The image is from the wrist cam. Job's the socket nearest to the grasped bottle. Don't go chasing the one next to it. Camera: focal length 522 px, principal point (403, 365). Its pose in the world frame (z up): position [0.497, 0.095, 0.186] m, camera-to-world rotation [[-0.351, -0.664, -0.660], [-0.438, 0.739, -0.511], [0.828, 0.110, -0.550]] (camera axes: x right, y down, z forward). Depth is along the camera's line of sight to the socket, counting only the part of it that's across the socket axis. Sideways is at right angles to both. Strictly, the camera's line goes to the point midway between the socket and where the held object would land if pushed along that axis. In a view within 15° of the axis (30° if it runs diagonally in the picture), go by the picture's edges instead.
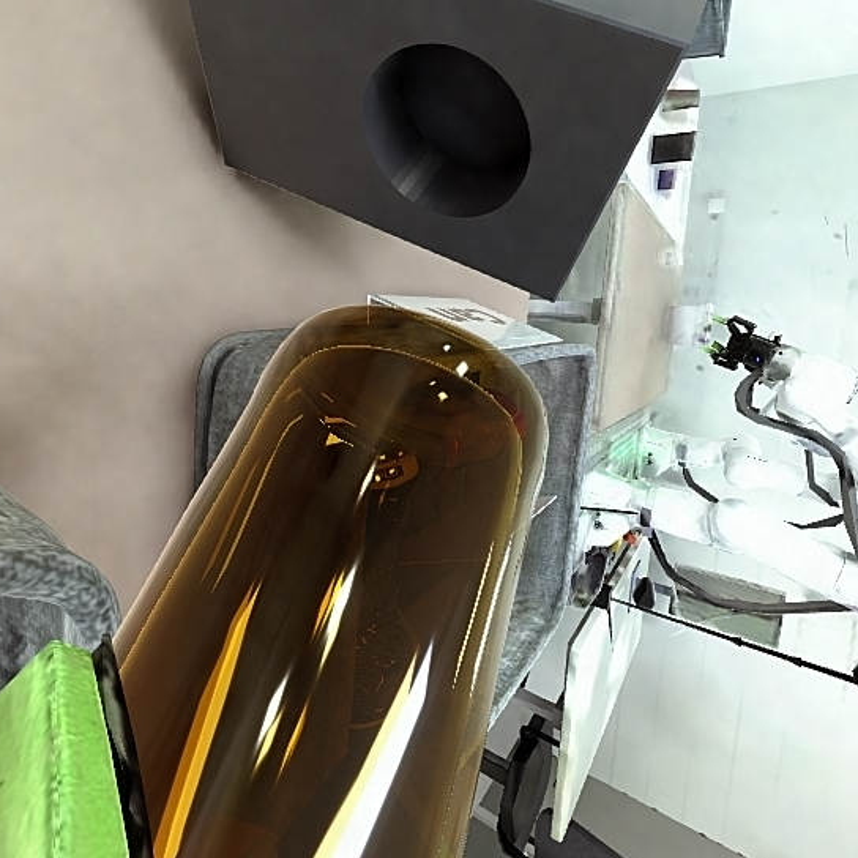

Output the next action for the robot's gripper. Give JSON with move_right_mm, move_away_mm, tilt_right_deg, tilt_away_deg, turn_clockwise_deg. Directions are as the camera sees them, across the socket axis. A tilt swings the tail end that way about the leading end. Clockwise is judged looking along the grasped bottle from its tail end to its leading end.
{"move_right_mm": -27.4, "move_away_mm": 16.4, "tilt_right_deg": -7, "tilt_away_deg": 1, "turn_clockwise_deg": 0}
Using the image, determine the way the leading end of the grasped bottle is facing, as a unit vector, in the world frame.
[0.07, -0.99, -0.10]
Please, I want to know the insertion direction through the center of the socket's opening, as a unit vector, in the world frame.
[0.00, -1.00, 0.00]
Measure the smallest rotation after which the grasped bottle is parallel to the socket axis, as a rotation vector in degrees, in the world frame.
[-6, 0, -4]
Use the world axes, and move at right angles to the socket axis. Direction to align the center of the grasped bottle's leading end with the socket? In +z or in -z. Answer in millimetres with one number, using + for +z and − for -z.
-31
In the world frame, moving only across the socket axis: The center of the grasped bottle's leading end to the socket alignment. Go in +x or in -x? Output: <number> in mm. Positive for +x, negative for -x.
8
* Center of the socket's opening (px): (442, 141)
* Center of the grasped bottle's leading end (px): (418, 382)
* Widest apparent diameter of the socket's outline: 188 px
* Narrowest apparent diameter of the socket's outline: 153 px
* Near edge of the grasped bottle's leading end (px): (477, 325)
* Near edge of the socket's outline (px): (485, 61)
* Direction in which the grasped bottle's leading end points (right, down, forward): [0.33, -0.79, 0.52]
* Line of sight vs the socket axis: 38°
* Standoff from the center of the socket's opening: 85 mm
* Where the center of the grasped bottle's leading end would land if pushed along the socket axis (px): (546, 154)
